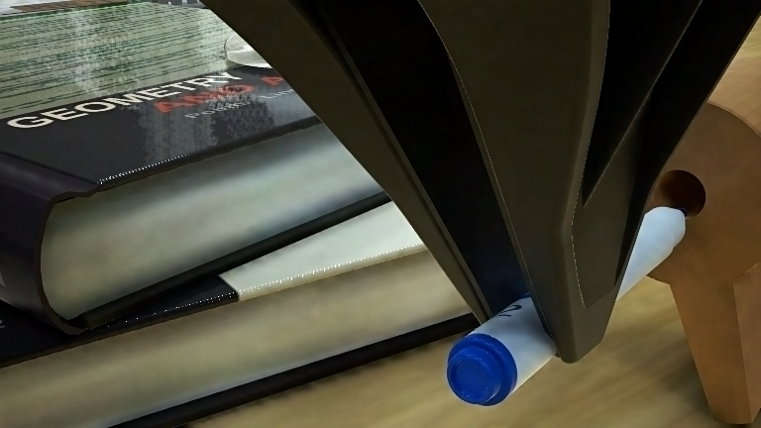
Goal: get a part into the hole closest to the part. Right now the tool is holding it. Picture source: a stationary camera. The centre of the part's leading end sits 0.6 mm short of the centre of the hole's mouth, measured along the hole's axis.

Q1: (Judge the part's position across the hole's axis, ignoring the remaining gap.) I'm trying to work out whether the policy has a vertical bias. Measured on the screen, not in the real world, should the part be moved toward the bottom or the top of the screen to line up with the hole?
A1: Top

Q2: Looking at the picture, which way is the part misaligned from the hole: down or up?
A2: Down

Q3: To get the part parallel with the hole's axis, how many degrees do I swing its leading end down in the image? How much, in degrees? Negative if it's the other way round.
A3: -4

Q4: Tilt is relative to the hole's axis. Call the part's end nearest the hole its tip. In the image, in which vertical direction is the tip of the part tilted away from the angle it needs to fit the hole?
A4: Down

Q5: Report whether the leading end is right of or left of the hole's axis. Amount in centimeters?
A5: 0.1 cm right

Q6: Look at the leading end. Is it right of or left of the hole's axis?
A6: right

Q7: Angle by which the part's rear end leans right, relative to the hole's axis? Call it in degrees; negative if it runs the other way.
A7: 1

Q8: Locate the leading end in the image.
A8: (682, 212)

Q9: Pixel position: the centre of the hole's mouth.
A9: (679, 195)

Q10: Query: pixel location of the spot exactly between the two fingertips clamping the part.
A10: (548, 343)

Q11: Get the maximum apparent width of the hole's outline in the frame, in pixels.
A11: 53

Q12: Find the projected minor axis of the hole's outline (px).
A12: 48

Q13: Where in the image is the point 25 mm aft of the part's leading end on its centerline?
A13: (644, 241)

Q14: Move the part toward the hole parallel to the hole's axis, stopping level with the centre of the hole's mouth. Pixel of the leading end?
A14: (683, 211)
